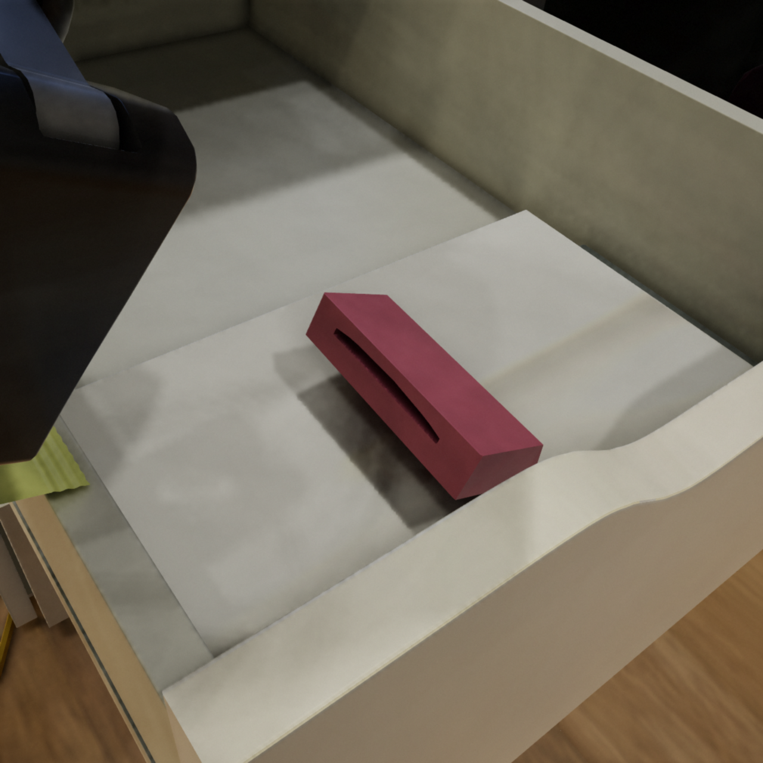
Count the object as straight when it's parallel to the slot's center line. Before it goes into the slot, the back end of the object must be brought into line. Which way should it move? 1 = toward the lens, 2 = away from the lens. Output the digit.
2
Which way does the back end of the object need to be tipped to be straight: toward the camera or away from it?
The back end needs to be tipped away from the camera.
